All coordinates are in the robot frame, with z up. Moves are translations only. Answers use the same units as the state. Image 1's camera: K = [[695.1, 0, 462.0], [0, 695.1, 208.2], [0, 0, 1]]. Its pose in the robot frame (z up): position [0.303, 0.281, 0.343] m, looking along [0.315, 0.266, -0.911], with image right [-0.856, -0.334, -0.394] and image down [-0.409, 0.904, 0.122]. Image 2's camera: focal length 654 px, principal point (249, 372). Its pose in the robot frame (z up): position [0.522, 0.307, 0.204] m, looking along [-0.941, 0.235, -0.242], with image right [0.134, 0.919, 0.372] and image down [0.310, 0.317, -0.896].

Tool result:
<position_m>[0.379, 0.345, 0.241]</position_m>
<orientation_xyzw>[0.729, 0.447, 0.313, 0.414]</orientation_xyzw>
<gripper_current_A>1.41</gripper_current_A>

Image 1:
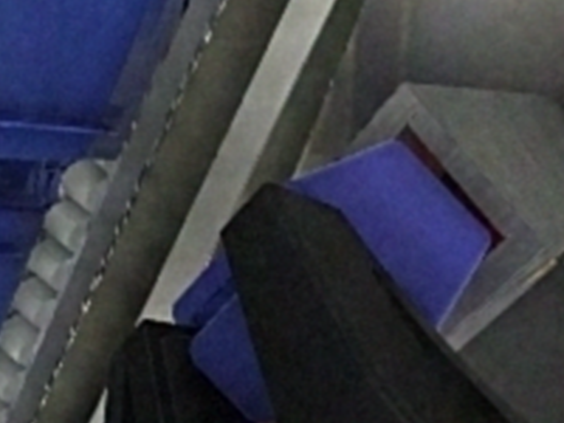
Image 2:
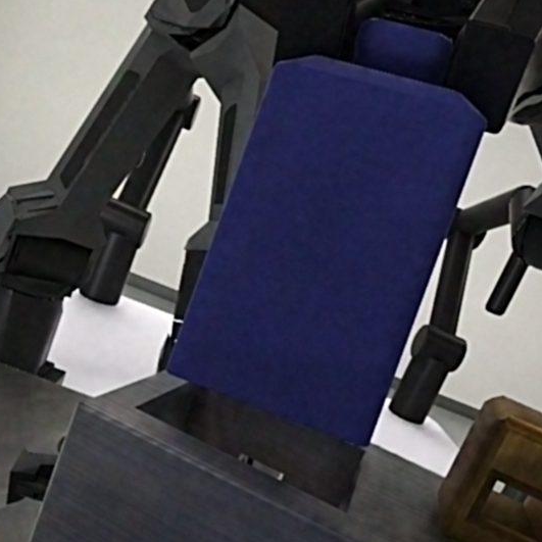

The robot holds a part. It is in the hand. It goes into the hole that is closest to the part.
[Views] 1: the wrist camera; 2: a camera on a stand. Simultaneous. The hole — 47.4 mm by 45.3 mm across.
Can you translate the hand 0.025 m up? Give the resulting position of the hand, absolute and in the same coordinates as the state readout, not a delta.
[0.379, 0.345, 0.266]

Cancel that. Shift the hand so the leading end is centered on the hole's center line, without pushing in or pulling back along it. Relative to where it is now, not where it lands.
[0.000, 0.000, 0.000]
